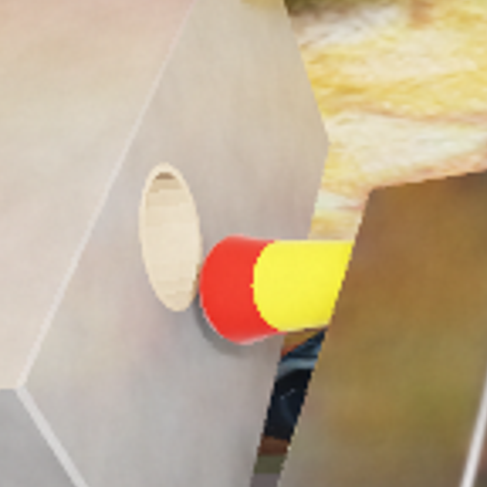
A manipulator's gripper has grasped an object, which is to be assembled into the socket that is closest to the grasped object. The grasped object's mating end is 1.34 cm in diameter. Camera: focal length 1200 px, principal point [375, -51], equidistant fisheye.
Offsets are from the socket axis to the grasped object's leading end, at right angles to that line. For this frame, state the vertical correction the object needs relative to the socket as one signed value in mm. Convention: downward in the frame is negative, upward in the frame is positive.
+7.1 mm

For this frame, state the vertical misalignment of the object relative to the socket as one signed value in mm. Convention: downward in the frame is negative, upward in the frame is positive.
-7.1 mm

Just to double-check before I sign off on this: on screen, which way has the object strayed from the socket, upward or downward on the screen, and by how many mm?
Downward, 7.1 mm

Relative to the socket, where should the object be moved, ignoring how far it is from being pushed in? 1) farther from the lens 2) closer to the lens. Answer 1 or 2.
2

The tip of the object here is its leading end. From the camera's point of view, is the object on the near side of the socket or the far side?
The far side.

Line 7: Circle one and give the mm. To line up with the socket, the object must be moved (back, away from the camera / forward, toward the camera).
Forward, toward the camera, 1.7 mm

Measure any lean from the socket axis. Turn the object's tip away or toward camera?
toward

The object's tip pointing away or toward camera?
away
